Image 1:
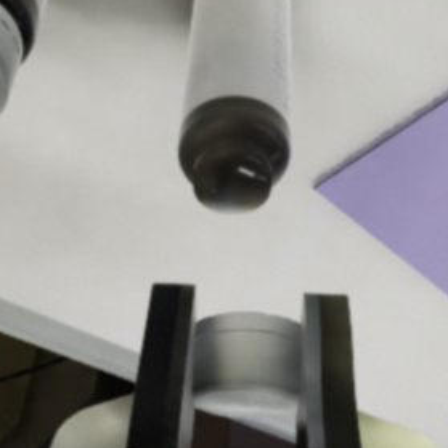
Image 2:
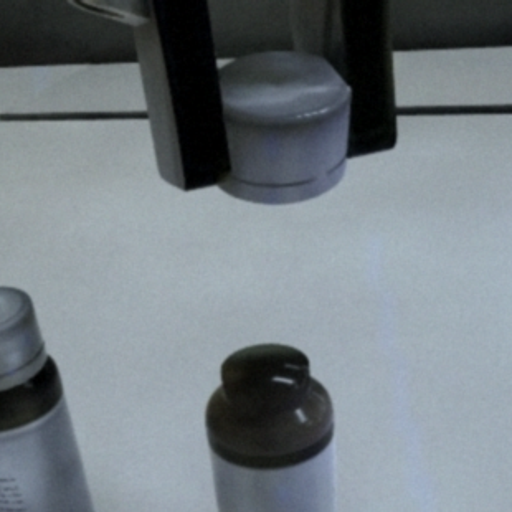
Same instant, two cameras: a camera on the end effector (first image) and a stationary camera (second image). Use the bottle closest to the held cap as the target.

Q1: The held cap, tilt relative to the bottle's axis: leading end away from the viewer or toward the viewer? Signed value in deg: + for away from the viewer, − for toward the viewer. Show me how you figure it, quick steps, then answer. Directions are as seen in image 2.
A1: If it were straight, the held cap would be seen about 71° from end-on
It's seen about 57° from end-on
Its rear end leans 71 - 57 = 14° toward the viewer, so its leading end points away from the viewer
So: 14

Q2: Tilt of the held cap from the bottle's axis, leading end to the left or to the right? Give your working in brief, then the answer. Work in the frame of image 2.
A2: Leading end at (276, 165)
10 mm back along its center line: (277, 105)
If it were straight, that would be at (272, 99)
The difference has a component of 4.1 px to the right
At about 6.85 px/mm, that's 4.1 / 6.85 = 0.6 mm
Its rear end leans asin(0.6 / 10) = 3° that way, so its leading end points to the left
So: left

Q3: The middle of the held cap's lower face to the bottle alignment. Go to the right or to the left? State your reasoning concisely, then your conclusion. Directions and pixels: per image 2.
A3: Leading end at (276, 165), bottle at (264, 366)
Gap along the axis ≈ 36.1 mm
Pushed straight on, it lands at (289, 362)
Its miss has a component of 25.1 px to the right
Scale that way ≈ 5.57 px/mm
Offset = 25.1 / 5.57 = 4.5 mm
So: left

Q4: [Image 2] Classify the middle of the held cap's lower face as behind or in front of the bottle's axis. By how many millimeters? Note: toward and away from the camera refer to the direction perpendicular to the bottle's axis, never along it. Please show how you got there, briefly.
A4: Image 2: leading end at (276, 165), bottle at (264, 366)
Image 1: leading end at (249, 332), bottle at (231, 187)
Let g be the gap along the axis, d the offset away from image 2's camera, and s the offset to the right in image 2
s ≈ 4.5 mm
In image 2 it looks 30.9 mm out along the axis: 0.84 g + 0.54 d - 0.01 s = 30.9
In image 1 it looks 25.6 mm out along the axis: 0.7 g - 0.69 d + 0.17 s = 25.6
Solving: g = 36.3 mm, d = 0.8 mm
So: behind, 0.8 mm
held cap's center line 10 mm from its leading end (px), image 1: (247, 386)
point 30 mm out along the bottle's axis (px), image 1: (225, 303)
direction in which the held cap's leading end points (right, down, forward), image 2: [0.06, 0.66, 0.75]
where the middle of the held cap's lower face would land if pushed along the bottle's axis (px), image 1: (254, 189)

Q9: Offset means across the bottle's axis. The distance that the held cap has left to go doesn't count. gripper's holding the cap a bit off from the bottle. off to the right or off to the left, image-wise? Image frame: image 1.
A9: to the right

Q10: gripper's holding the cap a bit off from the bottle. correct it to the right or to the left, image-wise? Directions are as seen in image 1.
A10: to the left

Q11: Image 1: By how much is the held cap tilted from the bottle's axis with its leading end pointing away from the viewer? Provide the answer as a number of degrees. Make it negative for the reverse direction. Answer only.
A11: -15

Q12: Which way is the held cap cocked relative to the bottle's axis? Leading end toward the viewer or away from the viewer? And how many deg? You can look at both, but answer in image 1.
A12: toward, 15 deg
